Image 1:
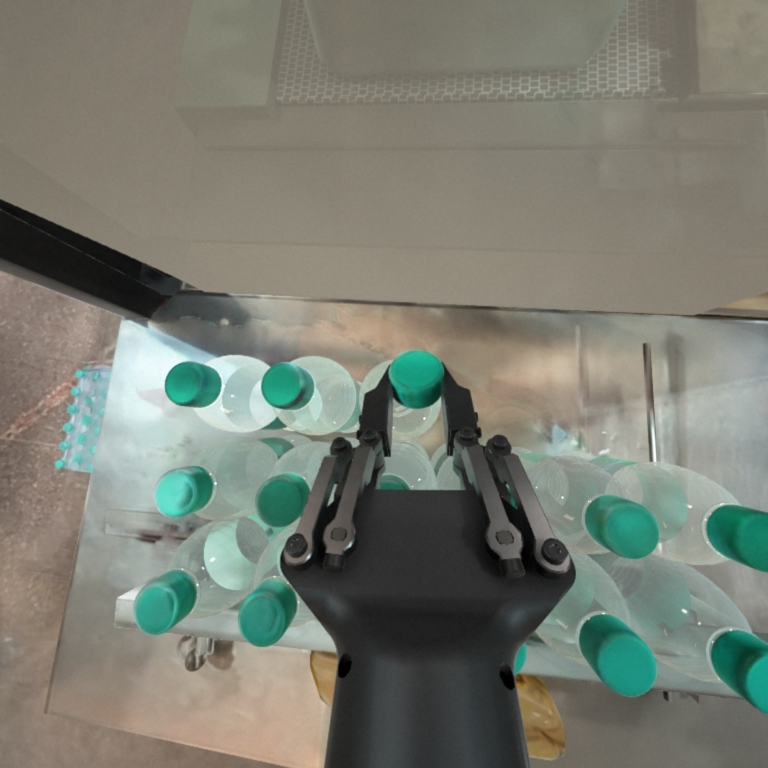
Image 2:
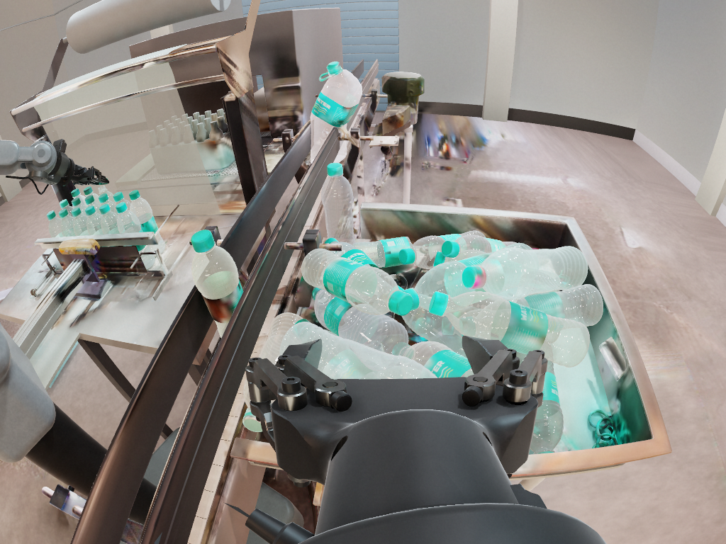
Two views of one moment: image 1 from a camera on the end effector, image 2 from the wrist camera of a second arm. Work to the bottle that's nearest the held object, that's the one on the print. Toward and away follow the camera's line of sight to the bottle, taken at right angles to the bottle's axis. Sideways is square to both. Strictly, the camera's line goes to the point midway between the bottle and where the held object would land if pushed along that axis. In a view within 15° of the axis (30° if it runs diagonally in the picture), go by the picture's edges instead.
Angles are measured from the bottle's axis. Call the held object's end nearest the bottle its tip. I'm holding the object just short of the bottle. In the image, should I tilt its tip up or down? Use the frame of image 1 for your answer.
Up
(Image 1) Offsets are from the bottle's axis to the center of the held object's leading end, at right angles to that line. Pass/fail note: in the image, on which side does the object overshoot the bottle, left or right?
Right
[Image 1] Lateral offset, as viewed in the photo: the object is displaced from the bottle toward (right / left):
Right
